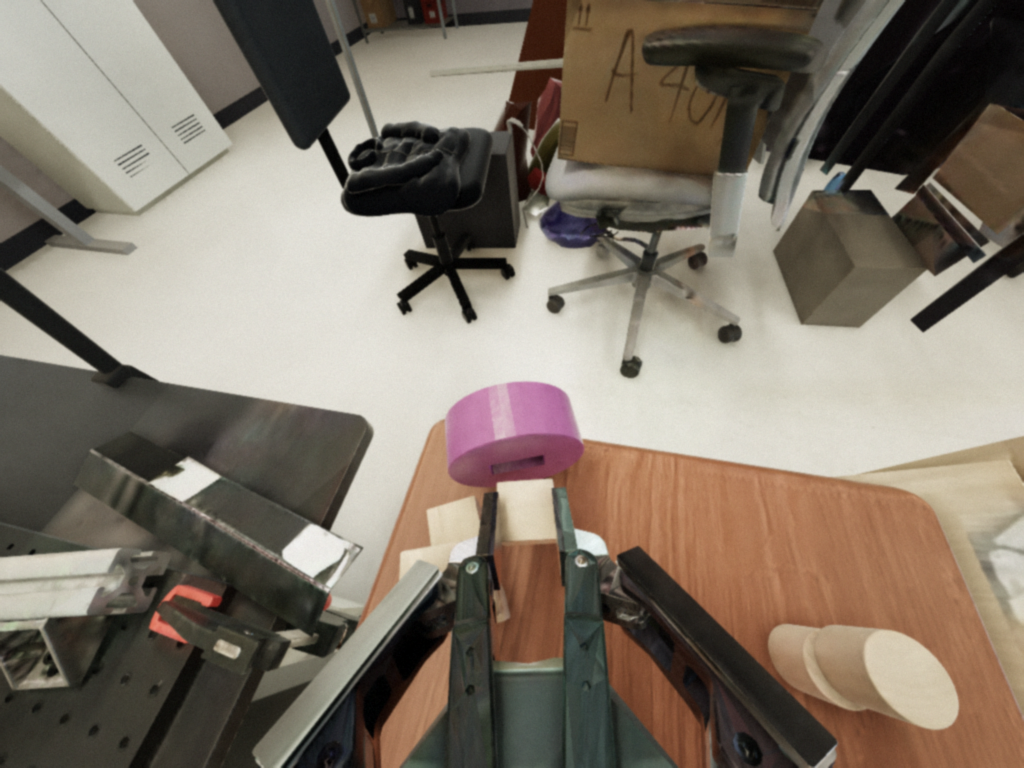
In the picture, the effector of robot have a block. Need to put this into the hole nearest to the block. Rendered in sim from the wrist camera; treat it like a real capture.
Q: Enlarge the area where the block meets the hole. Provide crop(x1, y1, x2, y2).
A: crop(430, 400, 600, 570)
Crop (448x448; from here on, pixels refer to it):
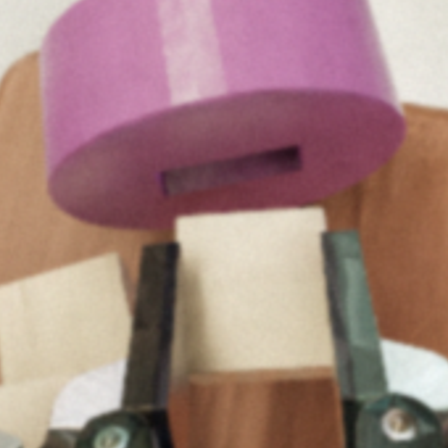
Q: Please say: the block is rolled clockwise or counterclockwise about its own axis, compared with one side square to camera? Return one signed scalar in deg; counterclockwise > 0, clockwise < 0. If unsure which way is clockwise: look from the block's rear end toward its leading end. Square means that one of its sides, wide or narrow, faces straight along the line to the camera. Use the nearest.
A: +3
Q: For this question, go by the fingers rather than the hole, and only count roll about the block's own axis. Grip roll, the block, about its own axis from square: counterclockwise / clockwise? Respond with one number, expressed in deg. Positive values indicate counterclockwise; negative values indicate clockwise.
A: 0
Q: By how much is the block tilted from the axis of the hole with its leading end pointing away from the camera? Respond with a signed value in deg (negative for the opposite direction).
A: +1
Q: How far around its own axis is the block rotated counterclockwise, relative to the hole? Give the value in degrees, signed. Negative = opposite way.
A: +1
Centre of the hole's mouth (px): [230, 171]
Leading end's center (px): [251, 221]
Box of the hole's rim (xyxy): [153, 144, 302, 197]
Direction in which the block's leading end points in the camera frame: [-0.04, -0.83, 0.55]
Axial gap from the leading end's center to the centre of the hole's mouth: 12 mm
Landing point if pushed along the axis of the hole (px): [240, 166]
